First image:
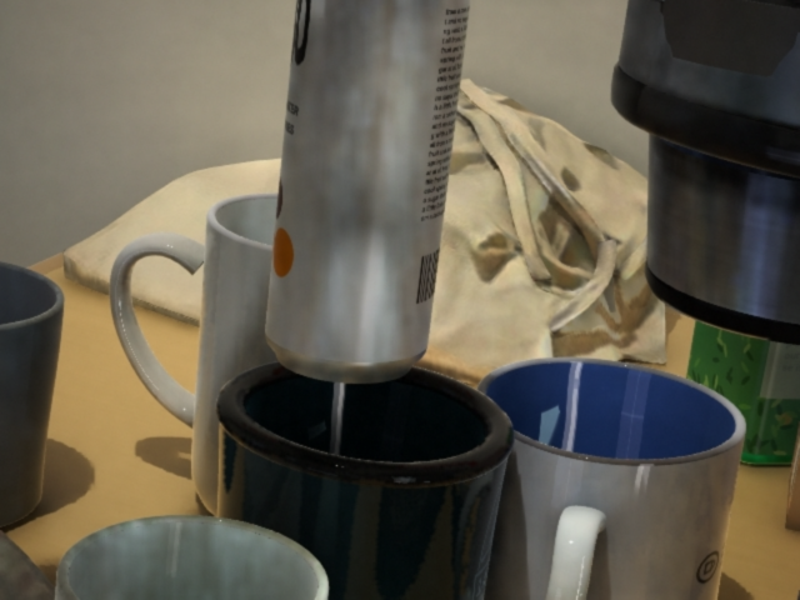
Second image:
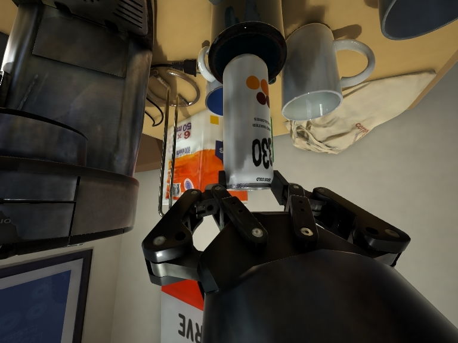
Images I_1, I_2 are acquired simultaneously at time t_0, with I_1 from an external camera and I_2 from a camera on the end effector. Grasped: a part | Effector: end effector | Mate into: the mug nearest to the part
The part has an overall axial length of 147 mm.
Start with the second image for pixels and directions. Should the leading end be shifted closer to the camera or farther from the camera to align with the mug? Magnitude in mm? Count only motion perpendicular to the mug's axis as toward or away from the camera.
farther, 15.1 mm

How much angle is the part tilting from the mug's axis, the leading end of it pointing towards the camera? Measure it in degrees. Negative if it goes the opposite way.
0

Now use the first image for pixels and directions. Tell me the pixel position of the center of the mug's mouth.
[365, 410]

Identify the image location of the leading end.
[344, 361]

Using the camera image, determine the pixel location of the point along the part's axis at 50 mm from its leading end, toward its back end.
[356, 217]

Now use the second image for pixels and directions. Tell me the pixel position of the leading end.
[244, 69]

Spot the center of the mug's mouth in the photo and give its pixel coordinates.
[246, 64]

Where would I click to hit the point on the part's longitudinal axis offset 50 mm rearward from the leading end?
[246, 106]

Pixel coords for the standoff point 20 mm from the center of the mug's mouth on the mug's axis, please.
[246, 77]

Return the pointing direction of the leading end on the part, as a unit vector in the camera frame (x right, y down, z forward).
[-0.03, -0.98, 0.18]

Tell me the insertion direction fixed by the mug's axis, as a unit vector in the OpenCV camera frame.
[0.01, -0.99, 0.17]

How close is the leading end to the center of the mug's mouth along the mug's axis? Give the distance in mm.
21.4 mm

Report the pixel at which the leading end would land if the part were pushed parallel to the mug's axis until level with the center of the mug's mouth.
[244, 55]

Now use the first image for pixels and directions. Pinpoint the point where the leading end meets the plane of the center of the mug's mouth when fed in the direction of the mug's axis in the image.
[337, 420]

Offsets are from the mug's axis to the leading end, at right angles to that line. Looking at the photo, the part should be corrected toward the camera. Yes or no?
No

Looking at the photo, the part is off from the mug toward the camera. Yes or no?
Yes

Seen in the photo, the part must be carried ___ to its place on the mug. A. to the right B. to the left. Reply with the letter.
A

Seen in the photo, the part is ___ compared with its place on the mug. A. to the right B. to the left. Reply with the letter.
B
